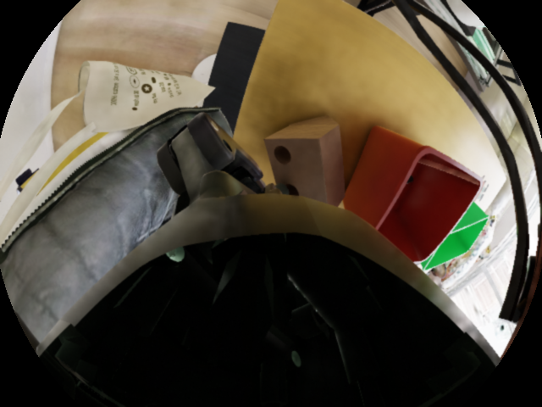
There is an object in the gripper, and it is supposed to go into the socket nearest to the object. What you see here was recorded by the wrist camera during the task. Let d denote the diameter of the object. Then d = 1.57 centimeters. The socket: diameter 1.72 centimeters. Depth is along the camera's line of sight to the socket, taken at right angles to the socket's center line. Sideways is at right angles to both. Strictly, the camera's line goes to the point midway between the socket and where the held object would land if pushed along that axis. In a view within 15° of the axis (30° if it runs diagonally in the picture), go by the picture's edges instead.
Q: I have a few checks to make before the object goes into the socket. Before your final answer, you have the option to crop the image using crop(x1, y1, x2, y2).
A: crop(230, 140, 330, 240)
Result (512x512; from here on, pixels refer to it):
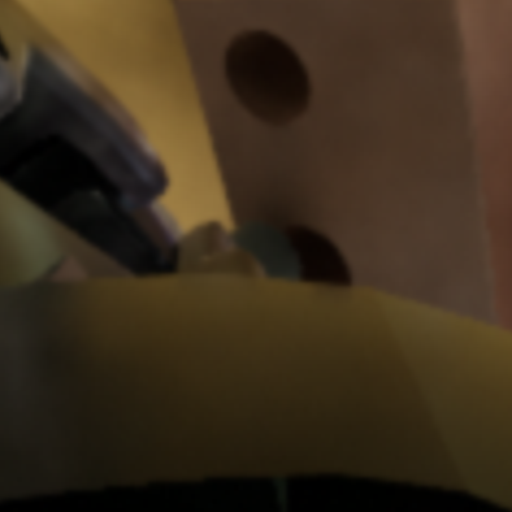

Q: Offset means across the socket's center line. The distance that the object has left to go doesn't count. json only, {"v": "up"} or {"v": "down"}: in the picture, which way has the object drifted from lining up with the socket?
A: {"v": "up"}

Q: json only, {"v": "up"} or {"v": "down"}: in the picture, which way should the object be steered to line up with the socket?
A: {"v": "down"}

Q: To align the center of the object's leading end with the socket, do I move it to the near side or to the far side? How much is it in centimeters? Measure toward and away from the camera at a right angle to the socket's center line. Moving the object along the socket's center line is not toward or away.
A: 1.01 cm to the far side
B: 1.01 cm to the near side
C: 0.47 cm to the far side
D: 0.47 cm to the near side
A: D

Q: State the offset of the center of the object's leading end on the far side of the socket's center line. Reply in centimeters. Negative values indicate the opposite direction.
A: 0.47

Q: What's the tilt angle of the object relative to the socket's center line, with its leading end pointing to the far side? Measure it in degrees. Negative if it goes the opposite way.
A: 5

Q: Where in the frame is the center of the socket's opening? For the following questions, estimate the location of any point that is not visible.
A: (310, 266)

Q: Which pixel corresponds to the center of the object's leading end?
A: (267, 255)

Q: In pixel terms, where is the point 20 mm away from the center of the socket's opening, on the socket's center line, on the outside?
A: (245, 328)

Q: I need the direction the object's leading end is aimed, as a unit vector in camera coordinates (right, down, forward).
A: [0.56, -0.54, 0.63]

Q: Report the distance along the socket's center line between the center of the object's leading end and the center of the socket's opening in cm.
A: 0.18 cm

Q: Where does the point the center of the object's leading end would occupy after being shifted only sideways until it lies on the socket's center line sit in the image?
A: (305, 271)

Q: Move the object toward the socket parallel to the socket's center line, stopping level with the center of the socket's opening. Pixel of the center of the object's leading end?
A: (273, 250)
